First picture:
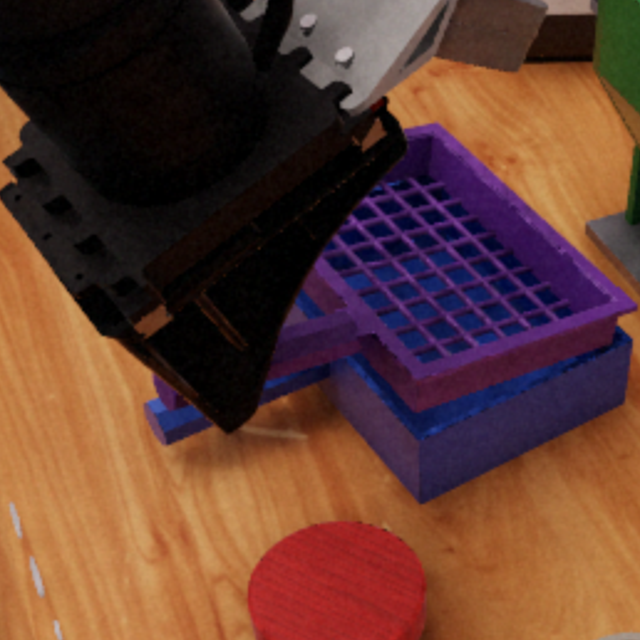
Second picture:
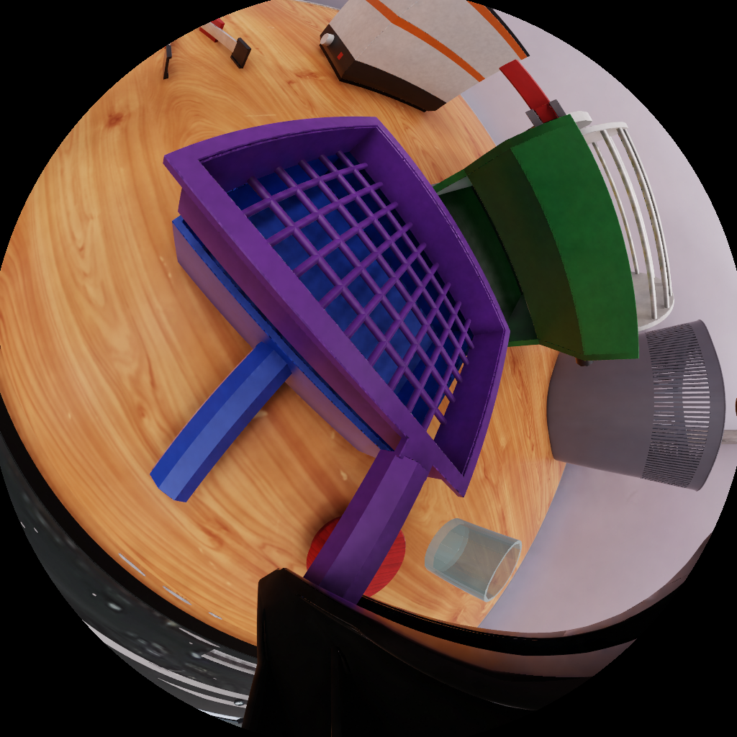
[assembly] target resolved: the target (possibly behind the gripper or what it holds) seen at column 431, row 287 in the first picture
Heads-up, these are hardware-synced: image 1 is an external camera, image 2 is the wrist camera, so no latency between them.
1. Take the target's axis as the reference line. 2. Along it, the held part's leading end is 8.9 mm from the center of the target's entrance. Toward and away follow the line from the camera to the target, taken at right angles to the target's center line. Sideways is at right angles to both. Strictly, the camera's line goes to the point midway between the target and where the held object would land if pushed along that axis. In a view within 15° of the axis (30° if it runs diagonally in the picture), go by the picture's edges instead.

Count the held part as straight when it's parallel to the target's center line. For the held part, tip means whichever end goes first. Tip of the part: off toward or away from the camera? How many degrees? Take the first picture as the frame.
Toward, 3.2°
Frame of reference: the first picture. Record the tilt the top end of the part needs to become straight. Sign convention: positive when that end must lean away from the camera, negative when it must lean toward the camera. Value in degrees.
-3.2°
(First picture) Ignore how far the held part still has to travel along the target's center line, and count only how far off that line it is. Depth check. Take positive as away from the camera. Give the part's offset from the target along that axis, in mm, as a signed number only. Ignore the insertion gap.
-5.6
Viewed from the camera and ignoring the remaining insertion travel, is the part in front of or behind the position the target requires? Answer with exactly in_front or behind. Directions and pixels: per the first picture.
in_front
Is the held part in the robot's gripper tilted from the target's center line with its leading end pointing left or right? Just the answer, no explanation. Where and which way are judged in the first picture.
Left
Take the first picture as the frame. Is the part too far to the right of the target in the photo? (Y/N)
N
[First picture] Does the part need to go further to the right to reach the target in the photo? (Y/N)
Y
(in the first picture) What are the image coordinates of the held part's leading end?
(423, 279)
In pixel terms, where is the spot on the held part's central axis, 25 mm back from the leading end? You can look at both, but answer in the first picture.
(429, 228)
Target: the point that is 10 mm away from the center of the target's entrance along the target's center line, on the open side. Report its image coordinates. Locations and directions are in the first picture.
(431, 268)
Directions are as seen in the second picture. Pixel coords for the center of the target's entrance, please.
(374, 281)
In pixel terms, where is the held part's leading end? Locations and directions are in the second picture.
(383, 288)
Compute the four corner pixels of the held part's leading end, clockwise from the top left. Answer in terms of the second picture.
(177, 211), (348, 148), (475, 336), (420, 475)
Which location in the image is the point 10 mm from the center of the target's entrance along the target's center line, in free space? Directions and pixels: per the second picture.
(388, 274)
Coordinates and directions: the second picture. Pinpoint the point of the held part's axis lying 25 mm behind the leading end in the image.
(433, 266)
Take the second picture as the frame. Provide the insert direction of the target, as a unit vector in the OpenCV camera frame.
[-0.57, 0.03, 0.82]
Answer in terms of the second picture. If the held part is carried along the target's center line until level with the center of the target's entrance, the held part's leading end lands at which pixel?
(371, 293)
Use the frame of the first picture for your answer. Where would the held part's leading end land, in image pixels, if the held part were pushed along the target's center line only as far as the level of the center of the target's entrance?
(423, 295)
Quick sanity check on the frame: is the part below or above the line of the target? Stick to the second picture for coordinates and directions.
Below
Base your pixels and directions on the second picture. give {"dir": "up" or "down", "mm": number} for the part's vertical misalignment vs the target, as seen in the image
{"dir": "down", "mm": 4.4}
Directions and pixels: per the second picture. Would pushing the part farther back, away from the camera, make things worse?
No
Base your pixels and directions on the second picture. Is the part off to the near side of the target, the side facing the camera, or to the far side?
near
